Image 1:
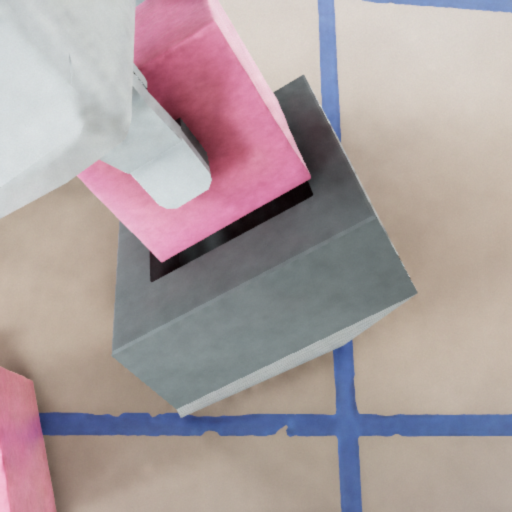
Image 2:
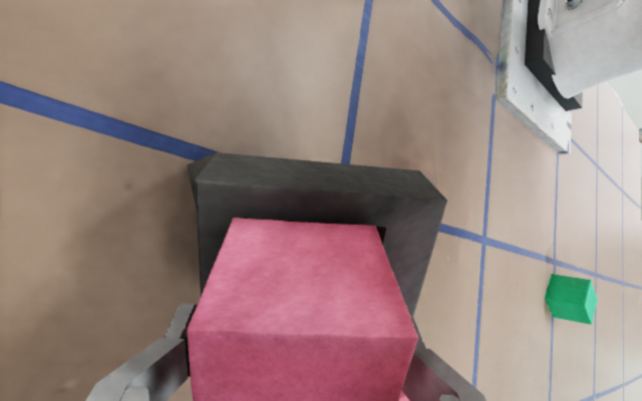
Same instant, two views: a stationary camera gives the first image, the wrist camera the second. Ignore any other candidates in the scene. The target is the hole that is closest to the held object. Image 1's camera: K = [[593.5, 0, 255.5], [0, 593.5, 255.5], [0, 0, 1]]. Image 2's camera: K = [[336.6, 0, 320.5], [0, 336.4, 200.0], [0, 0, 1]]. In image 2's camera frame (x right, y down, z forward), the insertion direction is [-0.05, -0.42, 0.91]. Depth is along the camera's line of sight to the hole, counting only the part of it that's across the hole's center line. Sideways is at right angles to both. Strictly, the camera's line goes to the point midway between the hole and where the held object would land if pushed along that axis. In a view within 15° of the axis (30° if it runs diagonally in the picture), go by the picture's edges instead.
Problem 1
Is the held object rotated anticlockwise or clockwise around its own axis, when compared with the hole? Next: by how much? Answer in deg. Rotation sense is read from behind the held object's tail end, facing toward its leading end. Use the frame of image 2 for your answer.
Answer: 0°
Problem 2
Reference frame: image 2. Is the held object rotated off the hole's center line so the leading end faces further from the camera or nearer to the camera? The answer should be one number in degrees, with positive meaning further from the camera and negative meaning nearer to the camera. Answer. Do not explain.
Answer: -1
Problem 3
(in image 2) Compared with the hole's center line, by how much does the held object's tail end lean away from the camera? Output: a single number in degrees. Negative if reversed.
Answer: +1
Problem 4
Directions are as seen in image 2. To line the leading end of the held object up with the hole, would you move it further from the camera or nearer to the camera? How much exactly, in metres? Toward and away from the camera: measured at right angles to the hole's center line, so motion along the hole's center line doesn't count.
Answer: 0.0038 m further
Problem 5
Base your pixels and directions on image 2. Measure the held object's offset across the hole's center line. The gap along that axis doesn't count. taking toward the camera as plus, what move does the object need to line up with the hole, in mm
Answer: -3.8 mm
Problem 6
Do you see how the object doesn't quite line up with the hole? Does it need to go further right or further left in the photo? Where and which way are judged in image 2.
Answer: It needs to go further right.
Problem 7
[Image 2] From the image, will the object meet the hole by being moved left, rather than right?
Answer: No
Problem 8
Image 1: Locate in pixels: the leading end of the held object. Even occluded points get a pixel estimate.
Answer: [224, 176]
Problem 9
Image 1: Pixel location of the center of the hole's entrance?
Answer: [219, 189]
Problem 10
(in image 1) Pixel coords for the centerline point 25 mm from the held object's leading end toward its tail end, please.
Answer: [185, 125]
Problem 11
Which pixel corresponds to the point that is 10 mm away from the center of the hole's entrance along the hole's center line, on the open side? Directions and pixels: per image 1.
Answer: [205, 169]
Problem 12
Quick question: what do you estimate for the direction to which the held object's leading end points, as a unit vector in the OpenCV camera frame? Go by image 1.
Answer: [0.50, 0.61, 0.61]
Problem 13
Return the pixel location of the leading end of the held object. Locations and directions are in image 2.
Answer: [298, 278]
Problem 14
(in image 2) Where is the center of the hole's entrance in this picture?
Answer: [305, 283]
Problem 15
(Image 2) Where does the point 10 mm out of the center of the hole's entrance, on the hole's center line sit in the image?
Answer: [305, 298]
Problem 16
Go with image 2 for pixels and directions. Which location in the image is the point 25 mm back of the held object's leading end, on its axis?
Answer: [298, 321]
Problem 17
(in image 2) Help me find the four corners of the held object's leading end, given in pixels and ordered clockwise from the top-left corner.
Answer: [230, 215], [375, 224], [354, 330], [231, 325]
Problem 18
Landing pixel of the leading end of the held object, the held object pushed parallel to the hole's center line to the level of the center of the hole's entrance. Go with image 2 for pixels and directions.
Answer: [299, 276]
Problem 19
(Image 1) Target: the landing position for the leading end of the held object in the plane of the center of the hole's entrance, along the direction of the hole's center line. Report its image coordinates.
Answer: [227, 179]
